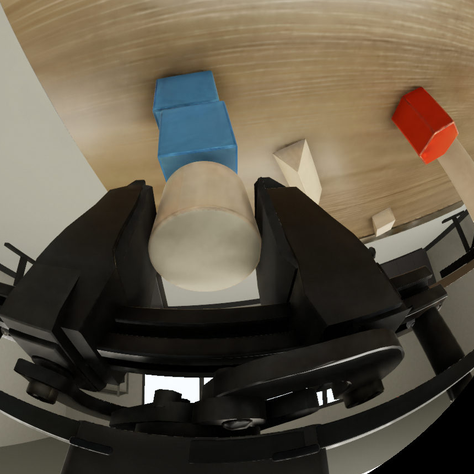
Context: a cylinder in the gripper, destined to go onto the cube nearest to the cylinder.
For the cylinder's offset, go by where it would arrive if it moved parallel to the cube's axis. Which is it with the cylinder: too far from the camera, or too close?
Too close to the camera, 2.6 mm.
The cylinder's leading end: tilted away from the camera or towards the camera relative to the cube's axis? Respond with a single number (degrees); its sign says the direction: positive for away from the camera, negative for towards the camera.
27
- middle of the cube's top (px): (201, 176)
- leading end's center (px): (204, 199)
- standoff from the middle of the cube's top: 12.8 mm
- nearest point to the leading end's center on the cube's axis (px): (203, 203)
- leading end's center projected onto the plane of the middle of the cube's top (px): (202, 171)
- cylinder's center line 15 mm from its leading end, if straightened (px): (207, 238)
